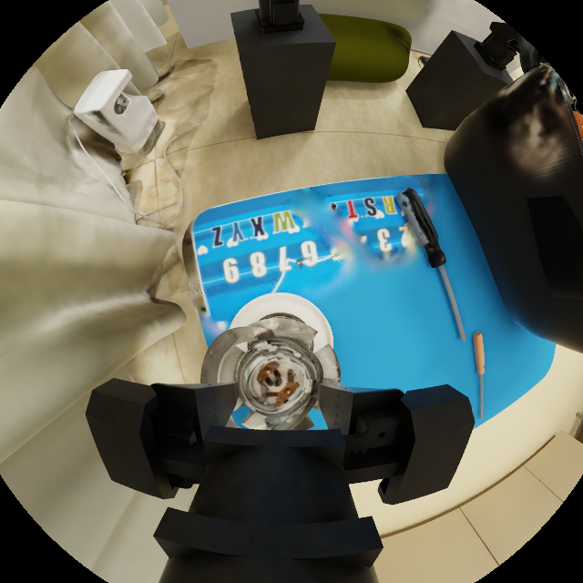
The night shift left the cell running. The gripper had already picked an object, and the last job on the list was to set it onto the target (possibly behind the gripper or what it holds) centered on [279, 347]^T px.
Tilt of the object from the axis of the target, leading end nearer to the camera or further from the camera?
Further
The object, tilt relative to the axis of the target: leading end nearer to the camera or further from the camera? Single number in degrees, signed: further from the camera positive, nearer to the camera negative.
13
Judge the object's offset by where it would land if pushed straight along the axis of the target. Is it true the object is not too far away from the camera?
No
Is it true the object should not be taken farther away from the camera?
Yes
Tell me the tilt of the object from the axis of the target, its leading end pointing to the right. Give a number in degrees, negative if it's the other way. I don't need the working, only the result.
1
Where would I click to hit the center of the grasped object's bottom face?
x=278, y=380
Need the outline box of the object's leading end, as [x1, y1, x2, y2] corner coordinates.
[217, 318, 340, 434]
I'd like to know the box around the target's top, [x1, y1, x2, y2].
[226, 293, 333, 393]
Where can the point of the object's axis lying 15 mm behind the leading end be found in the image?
x=277, y=385
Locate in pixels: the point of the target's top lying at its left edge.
x=226, y=344
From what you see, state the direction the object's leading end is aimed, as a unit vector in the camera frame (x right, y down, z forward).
[-0.03, 0.12, 0.99]
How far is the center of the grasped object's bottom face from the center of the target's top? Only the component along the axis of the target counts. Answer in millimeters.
Hard to tell at this size: probably 47 to 71 mm. A closer look would help.
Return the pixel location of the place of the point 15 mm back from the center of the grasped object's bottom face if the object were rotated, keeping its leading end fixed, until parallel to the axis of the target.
x=278, y=389
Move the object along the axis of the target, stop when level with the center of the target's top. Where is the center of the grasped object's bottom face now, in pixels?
x=279, y=356
